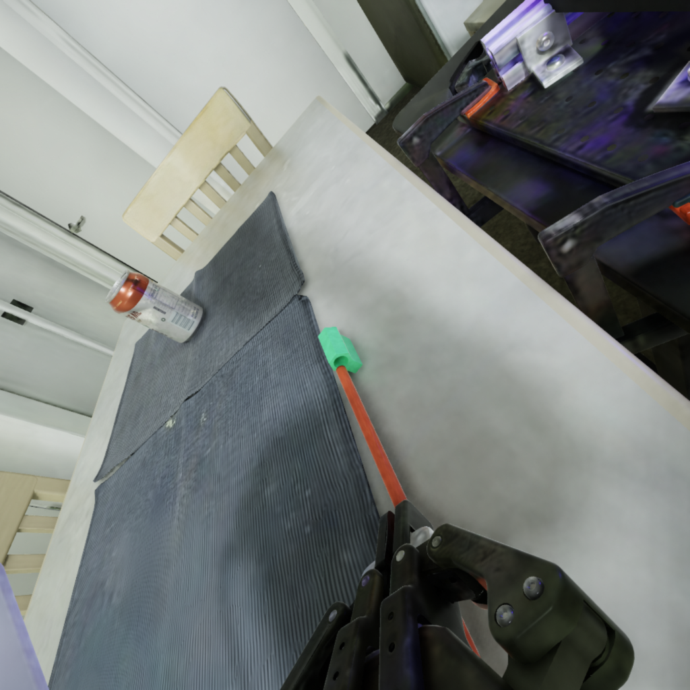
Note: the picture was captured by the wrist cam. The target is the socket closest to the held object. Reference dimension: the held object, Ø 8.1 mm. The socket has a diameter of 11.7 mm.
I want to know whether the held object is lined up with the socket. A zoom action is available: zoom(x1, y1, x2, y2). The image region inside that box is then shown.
zoom(300, 310, 400, 410)
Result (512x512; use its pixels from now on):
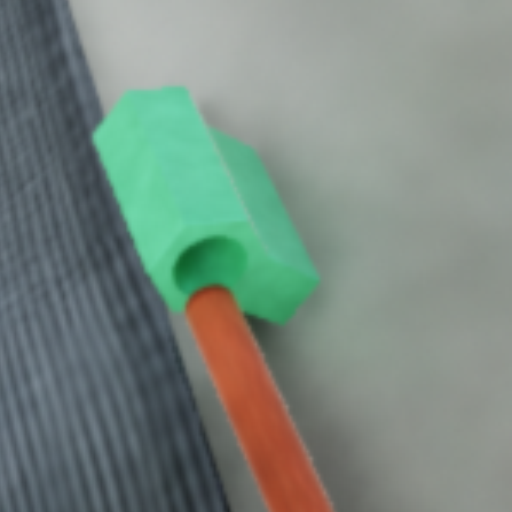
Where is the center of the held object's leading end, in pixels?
[208, 303]
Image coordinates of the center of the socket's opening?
[210, 266]
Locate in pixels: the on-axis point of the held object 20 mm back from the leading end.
[249, 394]
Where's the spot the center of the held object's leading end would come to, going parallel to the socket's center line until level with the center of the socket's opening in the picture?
[206, 297]
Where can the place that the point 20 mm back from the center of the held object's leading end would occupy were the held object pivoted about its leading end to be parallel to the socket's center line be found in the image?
[247, 394]
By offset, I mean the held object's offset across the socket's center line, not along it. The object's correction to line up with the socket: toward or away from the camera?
Toward
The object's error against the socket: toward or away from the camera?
Away
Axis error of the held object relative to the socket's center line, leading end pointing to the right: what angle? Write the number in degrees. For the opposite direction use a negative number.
-0.5
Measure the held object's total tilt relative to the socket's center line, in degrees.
0.6
